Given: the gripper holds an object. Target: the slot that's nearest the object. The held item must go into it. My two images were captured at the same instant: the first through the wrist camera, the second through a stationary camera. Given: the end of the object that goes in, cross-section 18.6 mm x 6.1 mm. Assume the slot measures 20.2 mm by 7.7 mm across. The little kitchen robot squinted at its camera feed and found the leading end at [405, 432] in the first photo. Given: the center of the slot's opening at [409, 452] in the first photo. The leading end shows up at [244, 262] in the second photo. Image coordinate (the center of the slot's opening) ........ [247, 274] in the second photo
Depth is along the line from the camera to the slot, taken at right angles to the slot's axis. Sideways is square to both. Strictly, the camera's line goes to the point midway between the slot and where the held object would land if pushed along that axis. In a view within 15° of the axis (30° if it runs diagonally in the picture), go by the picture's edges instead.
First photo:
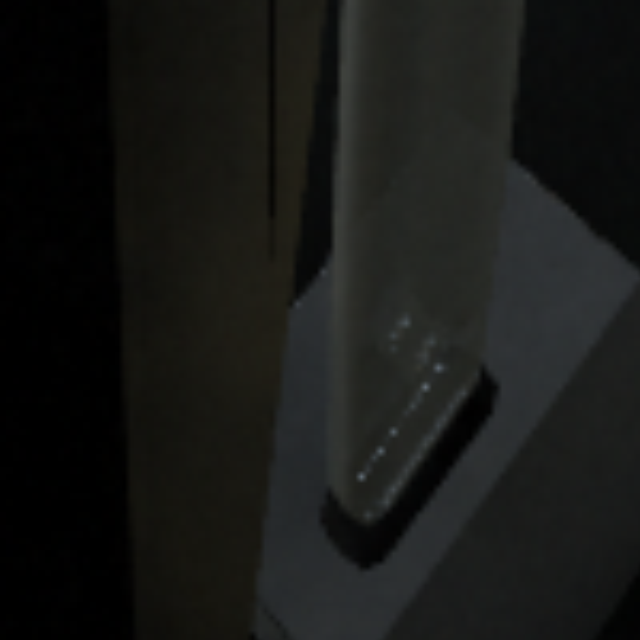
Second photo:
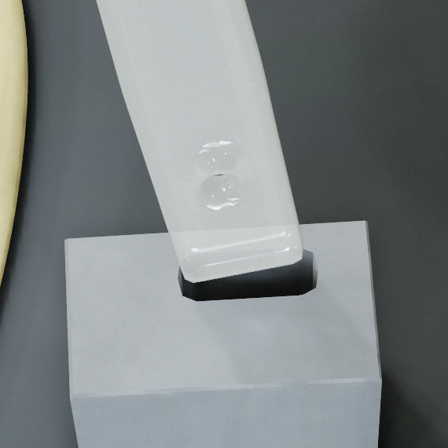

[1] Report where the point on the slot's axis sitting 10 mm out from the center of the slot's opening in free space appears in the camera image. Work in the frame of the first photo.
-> [386, 404]
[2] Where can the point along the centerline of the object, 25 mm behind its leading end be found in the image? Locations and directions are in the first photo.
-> [415, 313]
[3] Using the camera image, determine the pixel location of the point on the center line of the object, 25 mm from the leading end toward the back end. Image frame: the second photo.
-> [211, 152]
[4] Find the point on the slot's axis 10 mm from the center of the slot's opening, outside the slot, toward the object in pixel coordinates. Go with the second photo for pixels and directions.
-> [246, 242]
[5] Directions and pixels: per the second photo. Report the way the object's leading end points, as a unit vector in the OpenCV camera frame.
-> [0.23, 0.61, 0.76]
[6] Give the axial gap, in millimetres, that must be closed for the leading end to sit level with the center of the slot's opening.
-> 3.5 mm
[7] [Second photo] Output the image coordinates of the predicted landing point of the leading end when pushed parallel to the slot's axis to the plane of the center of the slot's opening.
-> [244, 274]
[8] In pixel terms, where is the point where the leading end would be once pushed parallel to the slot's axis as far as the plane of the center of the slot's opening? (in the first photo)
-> [413, 449]
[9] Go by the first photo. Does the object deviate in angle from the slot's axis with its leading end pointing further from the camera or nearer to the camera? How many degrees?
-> 8° further
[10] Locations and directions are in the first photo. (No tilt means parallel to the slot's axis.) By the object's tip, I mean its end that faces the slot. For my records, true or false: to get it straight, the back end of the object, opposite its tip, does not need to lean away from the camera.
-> False
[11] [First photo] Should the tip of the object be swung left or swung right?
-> It should be swung right.
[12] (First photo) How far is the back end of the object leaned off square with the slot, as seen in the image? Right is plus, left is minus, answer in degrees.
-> 12°
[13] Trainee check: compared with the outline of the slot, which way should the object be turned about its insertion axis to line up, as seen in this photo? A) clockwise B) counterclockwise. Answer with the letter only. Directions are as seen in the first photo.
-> A
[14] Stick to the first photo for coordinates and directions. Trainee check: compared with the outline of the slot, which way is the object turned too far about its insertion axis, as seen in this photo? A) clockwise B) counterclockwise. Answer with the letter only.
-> B
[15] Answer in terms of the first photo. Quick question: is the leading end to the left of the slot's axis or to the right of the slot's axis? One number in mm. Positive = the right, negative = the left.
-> +0.5
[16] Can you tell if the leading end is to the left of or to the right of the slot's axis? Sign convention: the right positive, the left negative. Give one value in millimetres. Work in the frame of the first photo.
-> +0.5
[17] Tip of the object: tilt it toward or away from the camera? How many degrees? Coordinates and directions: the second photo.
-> Away, 11°
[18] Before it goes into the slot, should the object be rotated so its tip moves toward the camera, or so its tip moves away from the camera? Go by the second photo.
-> It should be rotated so its tip moves away from the camera.
